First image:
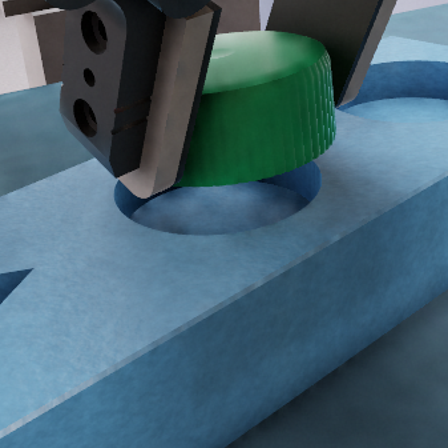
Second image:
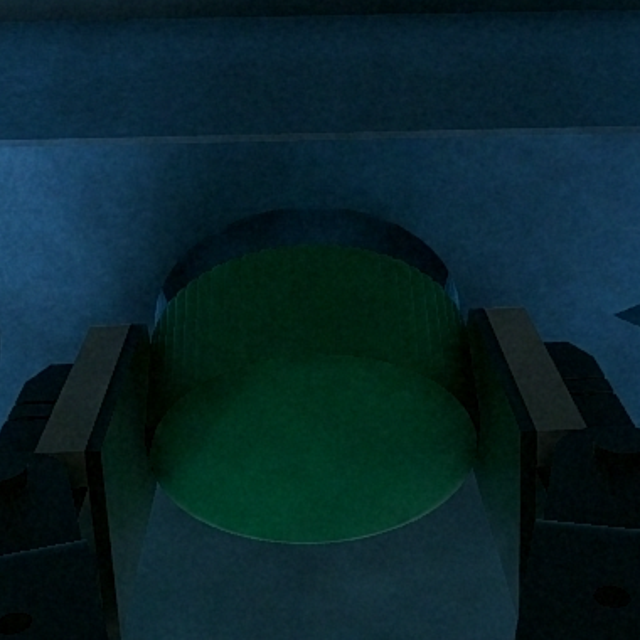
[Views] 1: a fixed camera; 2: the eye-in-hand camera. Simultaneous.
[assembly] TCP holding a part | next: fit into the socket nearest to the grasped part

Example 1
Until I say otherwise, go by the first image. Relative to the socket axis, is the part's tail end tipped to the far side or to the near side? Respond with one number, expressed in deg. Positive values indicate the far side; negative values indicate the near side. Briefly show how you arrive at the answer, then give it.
If it were straight, the part would be seen about 66° from end-on
It's seen about 69° from end-on
Its tail end leans 69 - 66 = 3° to the far side, so its leading end points to the near side
=> 3

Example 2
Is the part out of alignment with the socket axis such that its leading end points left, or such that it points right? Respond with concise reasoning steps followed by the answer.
Leading end at [226, 142]
10 mm back along its center line: [220, 93]
If it were straight, that would be at [222, 94]
The difference has a component of 2.3 px left
At about 5.26 px/mm, that's 2.3 / 5.26 = 0.4 mm
Its tail end leans asin(0.4 / 10) = 2° that way, so its leading end points right
=> right

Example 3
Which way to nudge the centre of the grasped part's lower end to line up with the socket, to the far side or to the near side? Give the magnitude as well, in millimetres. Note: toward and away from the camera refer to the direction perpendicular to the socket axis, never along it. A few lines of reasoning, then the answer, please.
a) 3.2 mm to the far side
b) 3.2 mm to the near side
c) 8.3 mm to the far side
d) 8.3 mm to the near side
The first image: leading end at [226, 142], socket at [216, 181]
The second image: leading end at [309, 354], socket at [307, 323]
Let g be the gap along the axis, d the offset away from the first image's camera, and s the offset to the right in the first image
s ≈ 2.9 mm
In the first image it looks 7.4 mm out along the axis: 0.89 g + 0.45 d = 7.4
In the second image it looks 0.0 mm across the axis (right is positive): -0.67 d - 0.74 s = 0.0
Solving: g = 9.9 mm, d = -3.2 mm
=> a
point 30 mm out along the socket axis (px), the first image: [202, 40]
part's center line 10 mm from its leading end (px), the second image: [312, 415]
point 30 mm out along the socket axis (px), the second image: [317, 497]
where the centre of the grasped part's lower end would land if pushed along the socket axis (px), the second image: [306, 301]
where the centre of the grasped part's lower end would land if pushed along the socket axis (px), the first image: [230, 187]

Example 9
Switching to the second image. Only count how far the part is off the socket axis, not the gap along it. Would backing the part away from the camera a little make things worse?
No

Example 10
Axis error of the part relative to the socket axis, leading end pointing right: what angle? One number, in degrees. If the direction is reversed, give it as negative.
0
